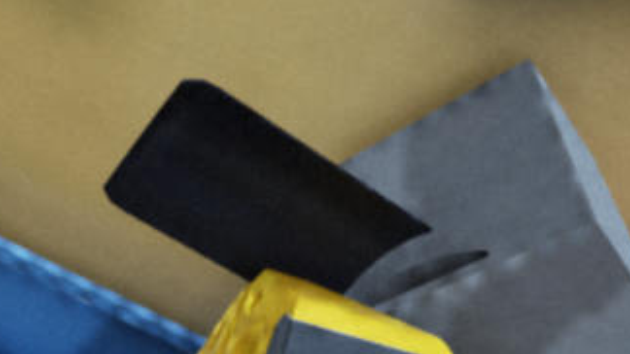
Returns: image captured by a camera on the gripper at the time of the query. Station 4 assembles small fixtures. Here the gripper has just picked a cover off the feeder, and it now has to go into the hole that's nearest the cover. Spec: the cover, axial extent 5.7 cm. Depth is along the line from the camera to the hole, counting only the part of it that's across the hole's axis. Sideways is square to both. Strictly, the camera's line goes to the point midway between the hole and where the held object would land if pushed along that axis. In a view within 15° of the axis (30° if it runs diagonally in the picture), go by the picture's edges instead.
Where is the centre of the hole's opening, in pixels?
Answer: [410, 278]
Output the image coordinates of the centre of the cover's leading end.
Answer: [374, 269]
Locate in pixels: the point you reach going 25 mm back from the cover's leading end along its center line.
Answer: [280, 212]
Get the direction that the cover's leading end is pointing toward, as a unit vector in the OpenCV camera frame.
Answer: [0.79, 0.55, 0.28]
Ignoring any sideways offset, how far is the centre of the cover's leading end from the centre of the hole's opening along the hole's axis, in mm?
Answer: 6 mm
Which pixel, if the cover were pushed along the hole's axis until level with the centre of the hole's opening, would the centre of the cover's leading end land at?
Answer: [389, 287]
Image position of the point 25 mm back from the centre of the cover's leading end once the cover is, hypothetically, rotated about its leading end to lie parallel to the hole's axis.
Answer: [305, 187]
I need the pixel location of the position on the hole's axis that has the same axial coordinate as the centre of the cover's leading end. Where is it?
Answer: [396, 260]
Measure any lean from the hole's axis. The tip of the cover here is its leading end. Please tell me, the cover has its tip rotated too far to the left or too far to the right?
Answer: Too far to the right.
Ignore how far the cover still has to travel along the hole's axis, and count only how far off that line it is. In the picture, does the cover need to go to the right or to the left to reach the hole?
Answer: It needs to go to the right.
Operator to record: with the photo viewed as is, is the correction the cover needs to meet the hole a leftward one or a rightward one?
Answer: Rightward
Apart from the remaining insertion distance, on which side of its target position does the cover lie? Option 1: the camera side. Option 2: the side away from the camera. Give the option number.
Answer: 2
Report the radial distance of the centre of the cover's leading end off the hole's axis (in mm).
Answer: 6
